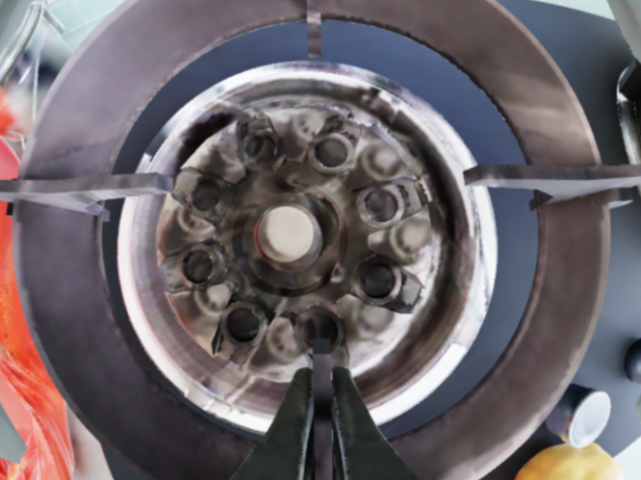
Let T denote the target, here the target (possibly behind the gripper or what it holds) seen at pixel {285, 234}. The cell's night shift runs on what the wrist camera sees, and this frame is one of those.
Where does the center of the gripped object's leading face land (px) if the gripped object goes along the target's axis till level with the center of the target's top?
[319, 217]

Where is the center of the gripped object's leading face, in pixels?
[319, 210]

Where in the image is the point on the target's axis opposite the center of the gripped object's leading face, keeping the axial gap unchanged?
[280, 229]

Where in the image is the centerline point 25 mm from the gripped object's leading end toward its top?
[318, 194]

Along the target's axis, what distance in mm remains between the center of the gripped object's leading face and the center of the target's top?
Unclear from nearly end-on: about 7 to 22 mm. A look from the side would help.

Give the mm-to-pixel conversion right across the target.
2.1

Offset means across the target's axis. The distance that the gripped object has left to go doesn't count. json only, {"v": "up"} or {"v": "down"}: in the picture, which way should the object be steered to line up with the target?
{"v": "down"}

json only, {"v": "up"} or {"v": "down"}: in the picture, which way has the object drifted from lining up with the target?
{"v": "up"}

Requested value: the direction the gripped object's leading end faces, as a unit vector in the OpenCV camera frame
[0.02, 0.19, 0.98]

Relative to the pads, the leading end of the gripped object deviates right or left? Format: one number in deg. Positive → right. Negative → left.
0
